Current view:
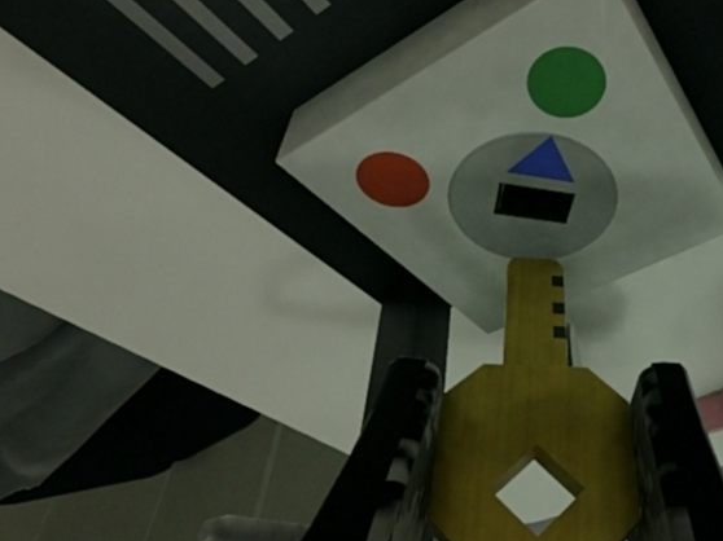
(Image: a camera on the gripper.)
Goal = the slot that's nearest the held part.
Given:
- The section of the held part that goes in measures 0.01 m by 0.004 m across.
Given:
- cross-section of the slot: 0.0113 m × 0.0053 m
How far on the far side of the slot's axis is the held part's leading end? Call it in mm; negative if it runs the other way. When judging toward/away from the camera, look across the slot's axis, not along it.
7.9
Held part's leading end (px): [534, 261]
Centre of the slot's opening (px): [534, 203]
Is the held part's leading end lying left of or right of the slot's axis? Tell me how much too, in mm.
Left, 0.3 mm
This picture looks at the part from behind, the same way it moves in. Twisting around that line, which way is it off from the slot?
Counterclockwise.
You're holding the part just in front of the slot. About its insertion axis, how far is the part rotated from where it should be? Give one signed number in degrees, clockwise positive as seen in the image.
-6°
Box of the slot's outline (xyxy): [497, 185, 571, 220]
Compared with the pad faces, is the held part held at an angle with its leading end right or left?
Left
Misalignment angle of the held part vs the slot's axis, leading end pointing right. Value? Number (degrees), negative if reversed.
1
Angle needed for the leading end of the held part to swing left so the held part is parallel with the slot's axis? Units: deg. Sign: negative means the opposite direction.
1
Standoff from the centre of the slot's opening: 6.5 mm
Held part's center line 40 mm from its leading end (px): [535, 468]
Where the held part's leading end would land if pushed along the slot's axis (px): [533, 235]
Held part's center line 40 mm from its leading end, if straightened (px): [540, 468]
